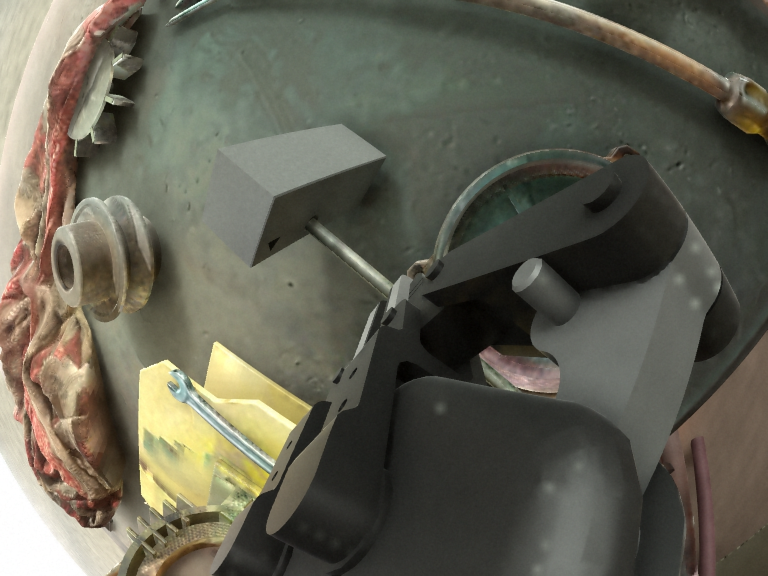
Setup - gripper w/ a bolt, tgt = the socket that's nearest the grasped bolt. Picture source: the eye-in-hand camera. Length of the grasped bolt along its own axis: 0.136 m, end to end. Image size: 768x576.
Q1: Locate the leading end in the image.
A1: (309, 224)
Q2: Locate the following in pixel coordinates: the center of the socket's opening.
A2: (311, 222)
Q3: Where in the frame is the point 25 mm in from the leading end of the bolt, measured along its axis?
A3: (357, 264)
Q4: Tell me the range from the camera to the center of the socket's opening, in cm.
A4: 14.8 cm
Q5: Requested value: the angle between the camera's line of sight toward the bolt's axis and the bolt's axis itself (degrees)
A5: 72
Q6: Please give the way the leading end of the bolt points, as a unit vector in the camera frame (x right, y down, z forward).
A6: [-0.77, -0.64, 0.04]
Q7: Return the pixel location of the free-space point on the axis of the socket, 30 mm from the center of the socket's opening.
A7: (367, 269)
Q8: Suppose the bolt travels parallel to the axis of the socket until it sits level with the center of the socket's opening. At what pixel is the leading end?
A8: (307, 222)
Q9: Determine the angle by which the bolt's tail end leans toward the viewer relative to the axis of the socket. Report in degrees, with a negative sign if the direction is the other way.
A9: -1
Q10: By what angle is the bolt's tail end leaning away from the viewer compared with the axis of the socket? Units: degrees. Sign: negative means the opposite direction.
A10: 1
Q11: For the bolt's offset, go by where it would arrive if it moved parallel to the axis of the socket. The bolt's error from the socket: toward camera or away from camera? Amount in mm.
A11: Toward camera, 4.8 mm.
